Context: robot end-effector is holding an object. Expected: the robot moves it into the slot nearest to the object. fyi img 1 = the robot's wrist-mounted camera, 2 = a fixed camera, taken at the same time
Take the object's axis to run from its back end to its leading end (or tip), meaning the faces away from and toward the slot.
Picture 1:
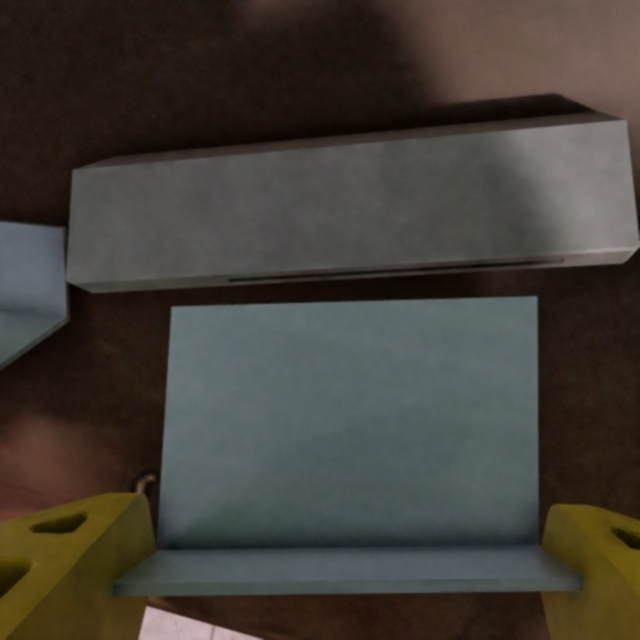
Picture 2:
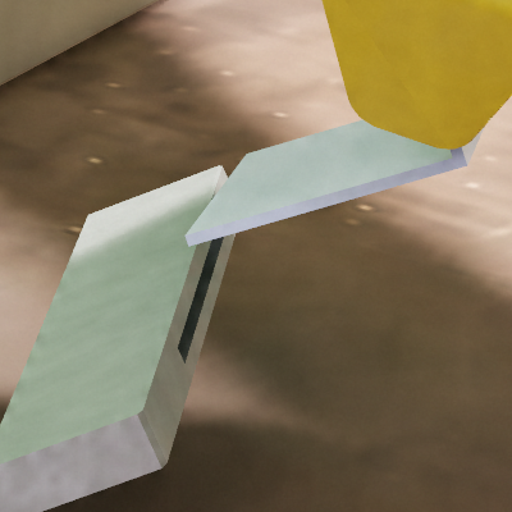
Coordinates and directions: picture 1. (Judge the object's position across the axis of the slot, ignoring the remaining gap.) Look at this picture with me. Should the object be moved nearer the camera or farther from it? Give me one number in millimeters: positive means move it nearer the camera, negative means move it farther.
-11.1 mm
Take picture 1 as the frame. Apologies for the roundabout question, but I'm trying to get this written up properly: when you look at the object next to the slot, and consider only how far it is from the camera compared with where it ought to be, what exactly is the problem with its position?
It's too close to the camera
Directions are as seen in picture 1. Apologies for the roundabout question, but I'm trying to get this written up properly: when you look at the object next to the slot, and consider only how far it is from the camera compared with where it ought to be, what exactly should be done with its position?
Move it farther from the camera
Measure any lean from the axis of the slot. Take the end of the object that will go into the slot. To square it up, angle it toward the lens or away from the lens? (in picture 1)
Away from the lens
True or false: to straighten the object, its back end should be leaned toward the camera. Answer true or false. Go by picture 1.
true
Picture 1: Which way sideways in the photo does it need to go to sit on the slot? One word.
right
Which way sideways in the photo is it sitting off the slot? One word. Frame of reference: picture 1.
left
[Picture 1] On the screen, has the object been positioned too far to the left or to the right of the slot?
It has been positioned too far to the left.
